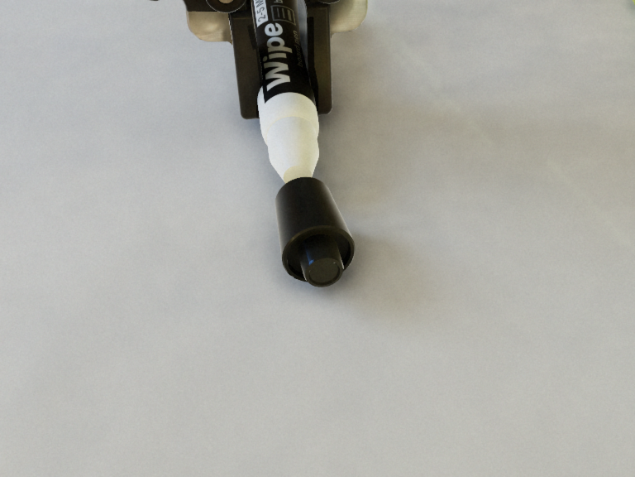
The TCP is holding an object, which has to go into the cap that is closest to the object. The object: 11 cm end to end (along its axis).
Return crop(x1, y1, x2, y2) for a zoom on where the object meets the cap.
crop(190, 80, 390, 280)
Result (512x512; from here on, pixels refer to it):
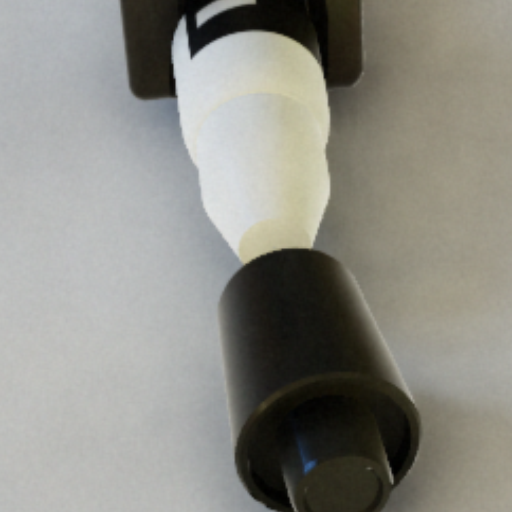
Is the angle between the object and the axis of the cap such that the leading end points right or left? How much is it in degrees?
left, 5°
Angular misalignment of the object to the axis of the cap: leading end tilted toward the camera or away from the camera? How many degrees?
away, 1°
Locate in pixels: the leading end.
(274, 247)
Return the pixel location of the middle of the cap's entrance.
(287, 306)
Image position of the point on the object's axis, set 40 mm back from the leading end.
(243, 36)
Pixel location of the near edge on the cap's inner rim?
(272, 253)
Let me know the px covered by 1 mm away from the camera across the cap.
7.4
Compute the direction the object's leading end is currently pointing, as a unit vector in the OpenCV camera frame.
[0.11, 0.67, -0.73]
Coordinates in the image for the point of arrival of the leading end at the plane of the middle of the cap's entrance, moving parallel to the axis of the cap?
(291, 305)
